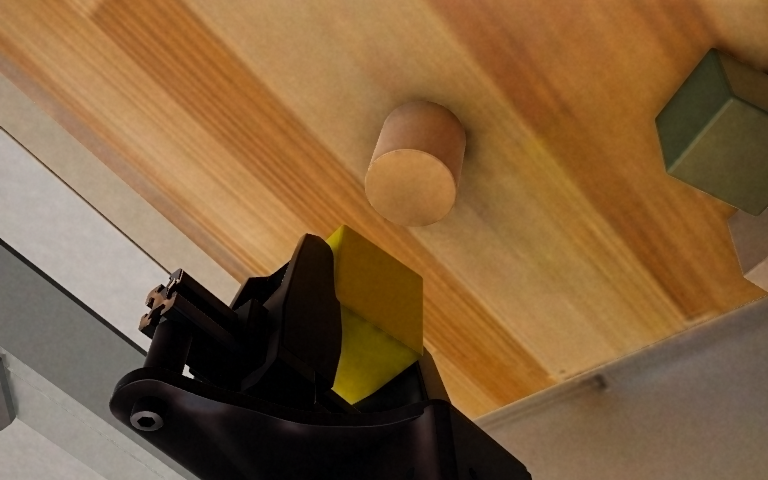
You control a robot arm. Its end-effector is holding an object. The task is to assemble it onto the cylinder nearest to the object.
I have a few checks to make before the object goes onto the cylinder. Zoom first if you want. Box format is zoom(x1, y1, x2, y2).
zoom(200, 90, 580, 470)
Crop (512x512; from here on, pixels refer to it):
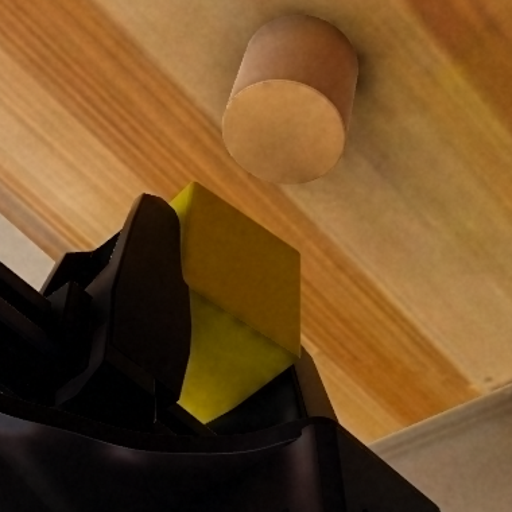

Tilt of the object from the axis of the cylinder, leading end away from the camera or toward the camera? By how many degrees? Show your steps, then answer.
Leading end at (202, 257)
20 mm back along its center line: (194, 329)
If it were straight, that would be at (180, 328)
The difference has a component of 2.4 px toward the camera
At about 3.71 px/mm, that's 2.4 / 3.71 = 0.6 mm
Its rear end leans asin(0.6 / 20) = 2° that way, so its leading end points away from the camera
Final answer: away, 2 degrees

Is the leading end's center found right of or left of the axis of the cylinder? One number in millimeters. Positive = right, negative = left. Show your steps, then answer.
Leading end at (202, 257), cylinder at (283, 135)
Gap along the axis ≈ 35.2 mm
Pushed straight on, it lands at (235, 155)
Its miss has a component of 40.8 px left
Scale that way ≈ 4.47 px/mm
Offset = 40.8 / 4.47 = 9.1 mm
Final answer: -9.1

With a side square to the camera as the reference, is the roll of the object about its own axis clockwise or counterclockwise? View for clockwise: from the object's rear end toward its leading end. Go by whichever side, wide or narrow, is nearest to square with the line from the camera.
clockwise

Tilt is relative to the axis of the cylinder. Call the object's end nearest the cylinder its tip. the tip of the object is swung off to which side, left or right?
left

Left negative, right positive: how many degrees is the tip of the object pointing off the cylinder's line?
-7°

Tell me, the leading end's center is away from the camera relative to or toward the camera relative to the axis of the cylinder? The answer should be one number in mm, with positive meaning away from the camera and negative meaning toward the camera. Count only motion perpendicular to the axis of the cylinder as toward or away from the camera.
+9.0

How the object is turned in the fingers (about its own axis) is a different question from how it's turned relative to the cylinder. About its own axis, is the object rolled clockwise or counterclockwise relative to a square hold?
counterclockwise

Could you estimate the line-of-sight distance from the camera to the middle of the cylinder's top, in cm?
22.1 cm

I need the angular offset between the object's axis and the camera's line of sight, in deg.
42 degrees

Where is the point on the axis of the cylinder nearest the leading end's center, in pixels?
(256, 237)
